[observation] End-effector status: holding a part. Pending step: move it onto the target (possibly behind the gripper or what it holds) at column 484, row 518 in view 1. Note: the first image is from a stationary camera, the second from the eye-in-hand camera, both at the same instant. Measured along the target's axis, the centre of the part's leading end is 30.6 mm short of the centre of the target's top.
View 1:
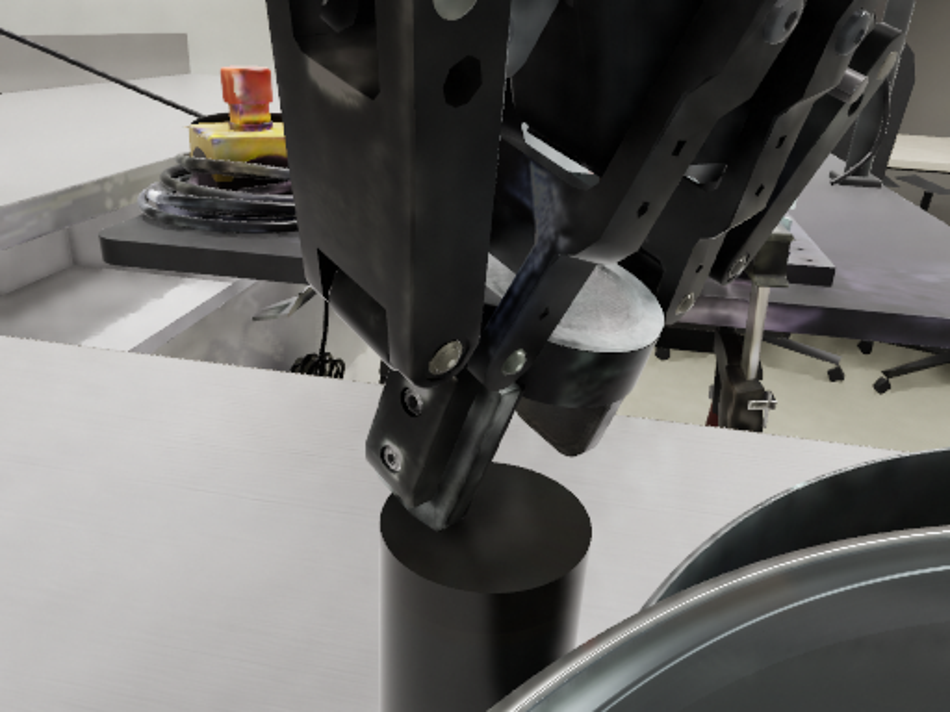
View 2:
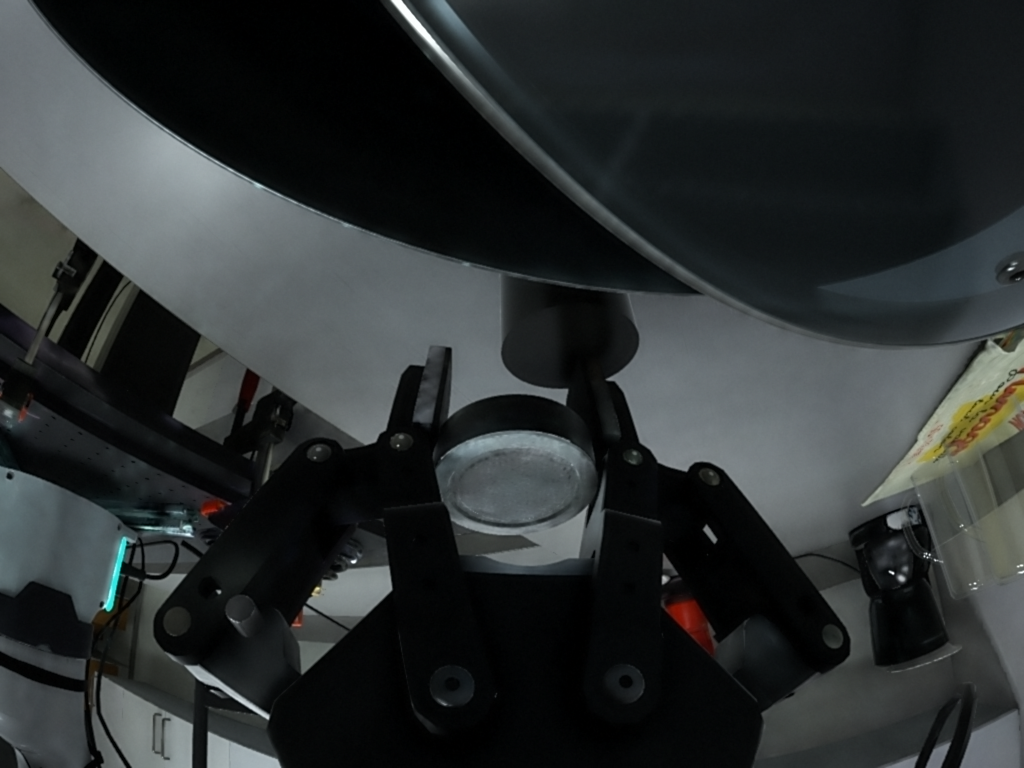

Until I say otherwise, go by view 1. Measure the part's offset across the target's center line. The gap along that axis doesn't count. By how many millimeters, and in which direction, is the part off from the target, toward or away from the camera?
16.7 mm away from the camera

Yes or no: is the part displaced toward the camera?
No

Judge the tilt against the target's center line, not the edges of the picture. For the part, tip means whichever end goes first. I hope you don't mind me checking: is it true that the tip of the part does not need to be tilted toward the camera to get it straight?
No

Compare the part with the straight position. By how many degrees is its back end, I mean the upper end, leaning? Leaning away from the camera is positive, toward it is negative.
-8°

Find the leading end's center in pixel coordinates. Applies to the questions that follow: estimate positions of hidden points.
(538, 339)

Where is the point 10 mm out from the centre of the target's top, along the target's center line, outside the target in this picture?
(487, 473)

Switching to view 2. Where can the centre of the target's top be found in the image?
(571, 351)

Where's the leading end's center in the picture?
(512, 452)

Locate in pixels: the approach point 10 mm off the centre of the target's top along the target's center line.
(574, 379)

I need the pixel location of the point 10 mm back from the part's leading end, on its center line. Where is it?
(514, 482)

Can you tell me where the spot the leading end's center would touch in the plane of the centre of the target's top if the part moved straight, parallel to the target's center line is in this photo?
(508, 357)

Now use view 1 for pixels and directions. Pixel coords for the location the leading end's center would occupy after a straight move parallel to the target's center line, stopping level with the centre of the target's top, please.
(526, 473)

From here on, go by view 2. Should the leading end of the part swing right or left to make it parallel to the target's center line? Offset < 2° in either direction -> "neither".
neither
